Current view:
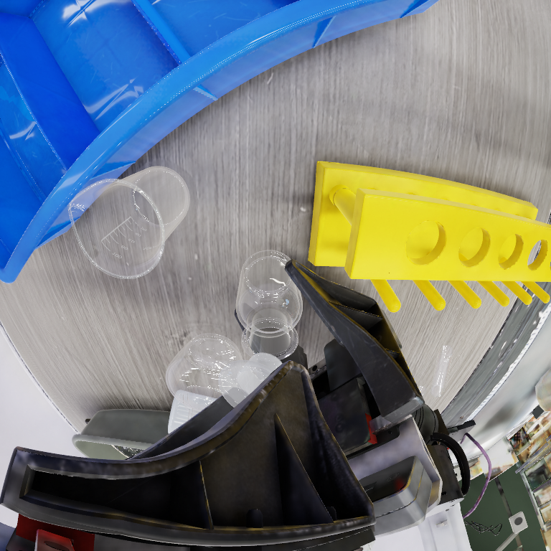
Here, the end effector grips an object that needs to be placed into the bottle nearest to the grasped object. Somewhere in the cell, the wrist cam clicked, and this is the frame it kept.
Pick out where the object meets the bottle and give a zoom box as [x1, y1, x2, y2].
[220, 320, 330, 430]
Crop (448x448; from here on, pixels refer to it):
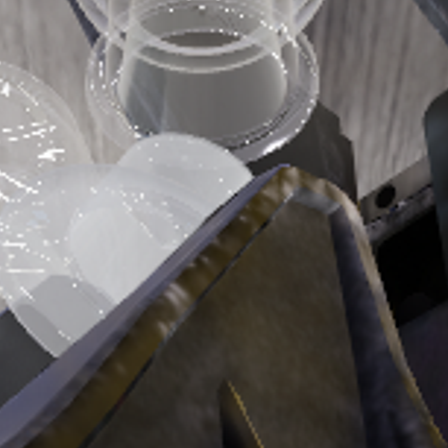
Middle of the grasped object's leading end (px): [190, 196]
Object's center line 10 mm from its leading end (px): [164, 241]
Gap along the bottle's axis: 12.3 mm
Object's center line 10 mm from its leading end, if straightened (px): [190, 253]
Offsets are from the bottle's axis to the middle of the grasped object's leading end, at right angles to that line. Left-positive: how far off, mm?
1.8 mm
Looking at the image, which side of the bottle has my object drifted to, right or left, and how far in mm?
Left, 1.8 mm
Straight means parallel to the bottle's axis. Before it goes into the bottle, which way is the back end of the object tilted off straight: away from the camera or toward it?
The back end is tilted 10.9° toward the camera.
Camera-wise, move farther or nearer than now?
Nearer
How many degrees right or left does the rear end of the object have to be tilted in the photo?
19.8° right.
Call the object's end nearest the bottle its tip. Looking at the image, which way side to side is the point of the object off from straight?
Right
